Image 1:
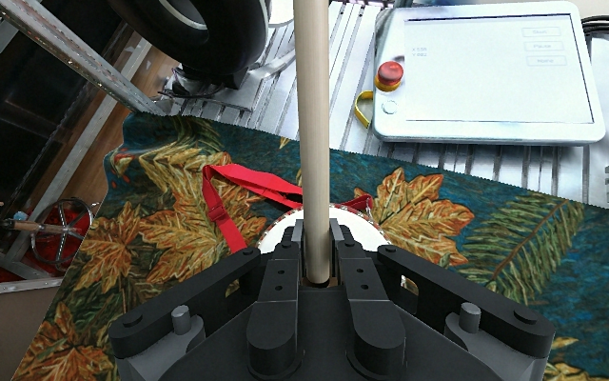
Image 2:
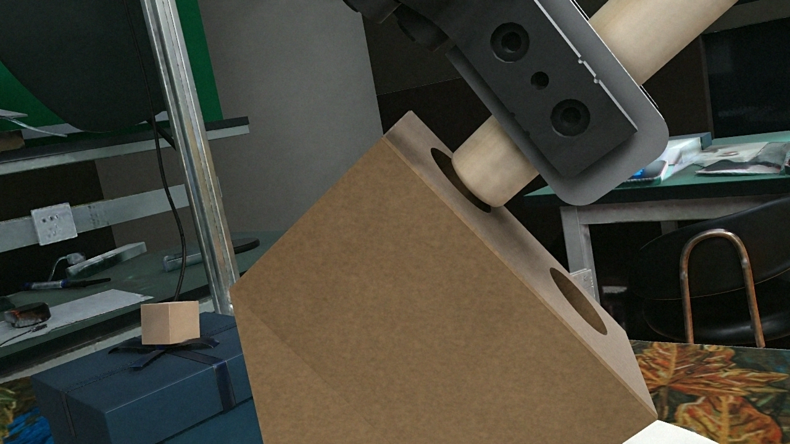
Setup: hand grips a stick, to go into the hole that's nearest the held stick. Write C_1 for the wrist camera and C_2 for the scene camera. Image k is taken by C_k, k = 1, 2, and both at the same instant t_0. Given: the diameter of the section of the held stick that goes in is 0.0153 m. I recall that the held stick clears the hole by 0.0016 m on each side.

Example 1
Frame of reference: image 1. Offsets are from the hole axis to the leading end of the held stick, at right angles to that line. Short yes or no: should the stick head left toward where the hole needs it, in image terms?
Yes
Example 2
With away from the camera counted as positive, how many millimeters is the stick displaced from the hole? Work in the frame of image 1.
2 mm
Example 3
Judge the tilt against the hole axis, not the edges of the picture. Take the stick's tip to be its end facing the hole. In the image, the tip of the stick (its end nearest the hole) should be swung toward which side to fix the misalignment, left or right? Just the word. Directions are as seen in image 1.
right
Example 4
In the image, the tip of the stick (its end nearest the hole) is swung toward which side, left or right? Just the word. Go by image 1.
left
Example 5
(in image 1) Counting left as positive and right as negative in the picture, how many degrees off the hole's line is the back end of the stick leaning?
-6°
